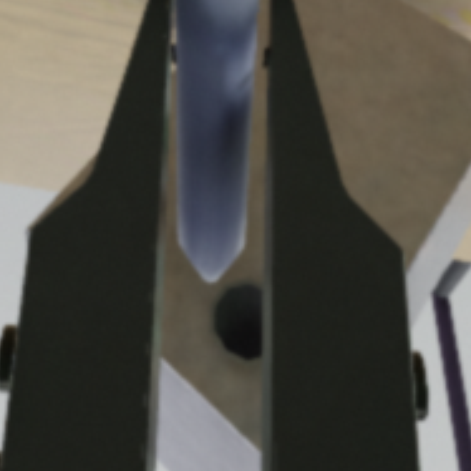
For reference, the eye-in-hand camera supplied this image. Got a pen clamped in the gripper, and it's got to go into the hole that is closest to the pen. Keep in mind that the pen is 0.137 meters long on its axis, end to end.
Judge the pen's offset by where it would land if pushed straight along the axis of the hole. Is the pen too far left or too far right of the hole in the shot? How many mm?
Left, 6.9 mm

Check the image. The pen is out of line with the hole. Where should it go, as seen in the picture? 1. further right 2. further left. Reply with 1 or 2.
1

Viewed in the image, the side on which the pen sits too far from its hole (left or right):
Left

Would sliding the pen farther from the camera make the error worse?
No

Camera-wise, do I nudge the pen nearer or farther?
farther

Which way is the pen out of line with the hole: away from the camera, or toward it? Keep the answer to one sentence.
It is out of line toward the camera.
